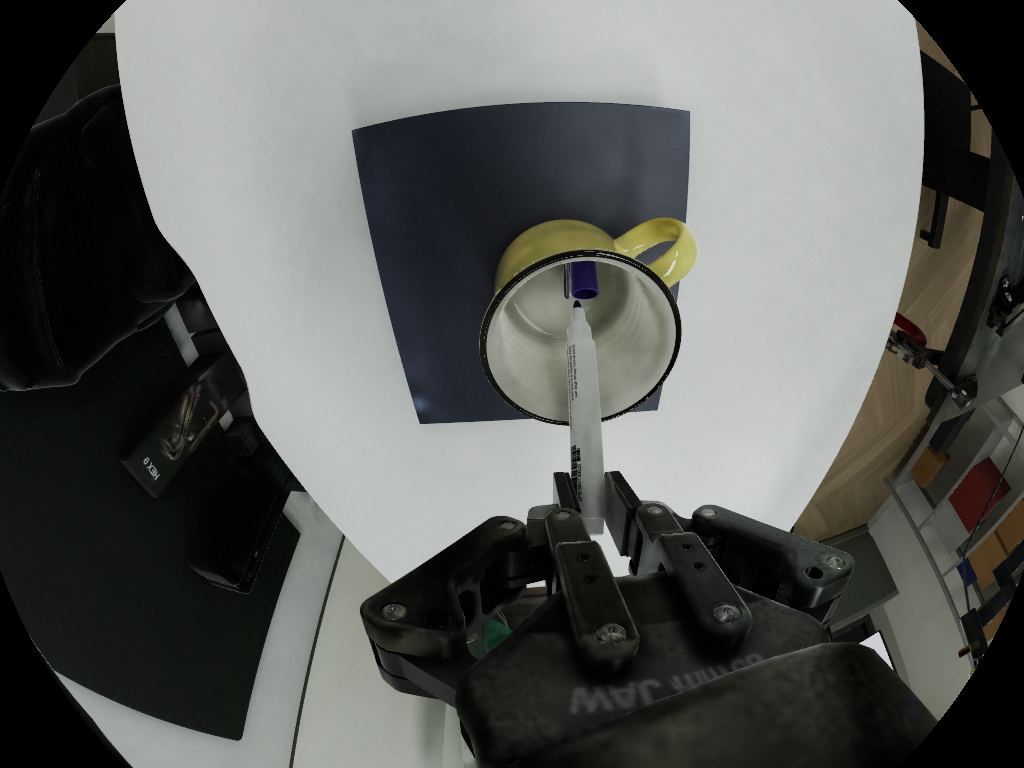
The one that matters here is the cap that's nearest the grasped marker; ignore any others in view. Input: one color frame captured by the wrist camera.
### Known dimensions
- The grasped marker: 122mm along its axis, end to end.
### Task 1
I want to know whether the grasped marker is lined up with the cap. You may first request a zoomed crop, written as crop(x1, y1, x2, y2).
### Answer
crop(550, 270, 650, 370)
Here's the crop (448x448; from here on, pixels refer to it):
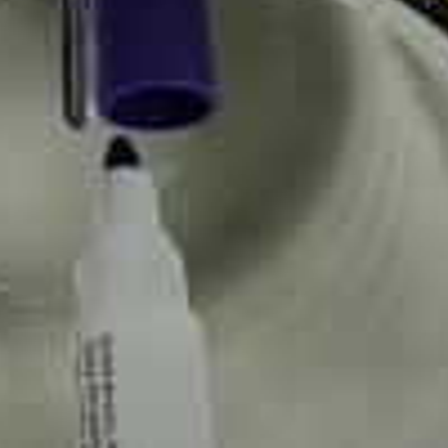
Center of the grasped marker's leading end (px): x=119, y=137
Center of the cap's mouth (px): x=158, y=108
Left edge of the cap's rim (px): x=105, y=111
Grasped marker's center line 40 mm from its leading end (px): x=142, y=422
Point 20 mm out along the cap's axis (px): x=168, y=258
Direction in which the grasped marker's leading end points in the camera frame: [0.03, -0.90, 0.44]
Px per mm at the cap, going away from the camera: 3.3
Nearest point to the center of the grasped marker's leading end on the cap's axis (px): x=160, y=144
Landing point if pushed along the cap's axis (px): x=117, y=101
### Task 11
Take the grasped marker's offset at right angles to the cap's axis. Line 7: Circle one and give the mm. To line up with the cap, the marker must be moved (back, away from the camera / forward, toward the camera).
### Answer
Back, away from the camera, 3.0 mm
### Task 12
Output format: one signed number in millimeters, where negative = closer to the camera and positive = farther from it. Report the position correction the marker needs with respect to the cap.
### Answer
3.0
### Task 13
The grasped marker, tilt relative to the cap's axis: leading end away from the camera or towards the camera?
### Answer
Away
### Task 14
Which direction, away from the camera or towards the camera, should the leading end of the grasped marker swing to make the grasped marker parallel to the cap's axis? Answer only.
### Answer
Towards
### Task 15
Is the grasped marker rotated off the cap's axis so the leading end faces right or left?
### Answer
Left
